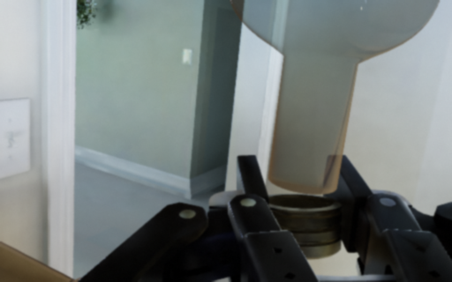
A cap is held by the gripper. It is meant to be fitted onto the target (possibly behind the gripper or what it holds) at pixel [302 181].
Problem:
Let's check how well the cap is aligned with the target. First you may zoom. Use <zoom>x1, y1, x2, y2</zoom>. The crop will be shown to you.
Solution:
<zoom>240, 110, 390, 260</zoom>
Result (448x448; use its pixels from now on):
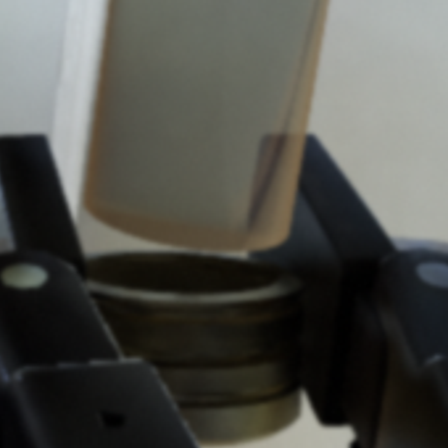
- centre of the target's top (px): (184, 214)
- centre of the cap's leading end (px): (175, 271)
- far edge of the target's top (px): (189, 184)
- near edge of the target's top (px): (179, 248)
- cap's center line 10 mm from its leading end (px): (173, 351)
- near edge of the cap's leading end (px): (168, 299)
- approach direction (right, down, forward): [0.10, -0.97, -0.24]
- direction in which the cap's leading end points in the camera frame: [0.01, -1.00, -0.07]
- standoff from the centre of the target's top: 7 mm
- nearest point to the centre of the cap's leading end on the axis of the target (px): (176, 269)
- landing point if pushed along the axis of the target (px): (183, 215)
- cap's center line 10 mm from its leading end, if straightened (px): (164, 346)
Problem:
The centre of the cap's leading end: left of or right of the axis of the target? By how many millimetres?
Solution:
0 mm
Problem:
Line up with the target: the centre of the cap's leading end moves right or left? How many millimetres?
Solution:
0 mm
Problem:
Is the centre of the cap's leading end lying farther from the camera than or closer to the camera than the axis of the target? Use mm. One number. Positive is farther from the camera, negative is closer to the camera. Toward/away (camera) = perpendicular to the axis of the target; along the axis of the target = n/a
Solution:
-1
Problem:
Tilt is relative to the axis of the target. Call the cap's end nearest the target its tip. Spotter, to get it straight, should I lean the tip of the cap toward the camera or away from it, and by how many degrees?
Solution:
Toward the camera, 9°
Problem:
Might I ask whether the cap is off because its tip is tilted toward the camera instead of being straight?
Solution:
No
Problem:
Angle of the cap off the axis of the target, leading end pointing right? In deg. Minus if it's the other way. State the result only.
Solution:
-7
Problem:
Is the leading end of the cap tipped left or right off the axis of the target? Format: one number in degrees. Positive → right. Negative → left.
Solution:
-7
